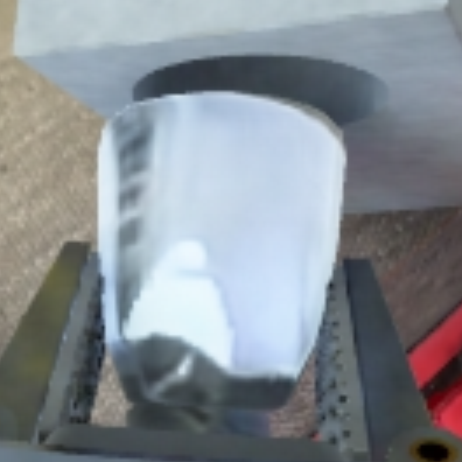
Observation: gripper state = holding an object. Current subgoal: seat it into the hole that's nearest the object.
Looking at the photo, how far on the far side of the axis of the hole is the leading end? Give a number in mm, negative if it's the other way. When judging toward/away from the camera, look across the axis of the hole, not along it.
+8.0

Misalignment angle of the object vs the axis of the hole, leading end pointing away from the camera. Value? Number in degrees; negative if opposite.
+1

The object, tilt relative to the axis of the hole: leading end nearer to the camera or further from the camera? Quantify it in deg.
1° further

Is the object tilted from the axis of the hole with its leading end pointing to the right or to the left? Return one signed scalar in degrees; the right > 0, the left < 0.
0

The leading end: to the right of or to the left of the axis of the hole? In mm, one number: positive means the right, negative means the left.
-6.5

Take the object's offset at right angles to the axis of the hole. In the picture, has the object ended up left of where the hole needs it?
Yes
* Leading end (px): (222, 127)
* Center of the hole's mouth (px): (260, 98)
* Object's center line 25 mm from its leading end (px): (216, 265)
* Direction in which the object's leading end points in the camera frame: [0.06, -0.90, 0.43]
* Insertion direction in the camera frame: [0.06, -0.91, 0.42]
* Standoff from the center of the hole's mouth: 2.9 mm
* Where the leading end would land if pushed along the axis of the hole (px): (222, 111)
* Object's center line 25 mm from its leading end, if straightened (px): (215, 265)
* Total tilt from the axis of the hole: 1°
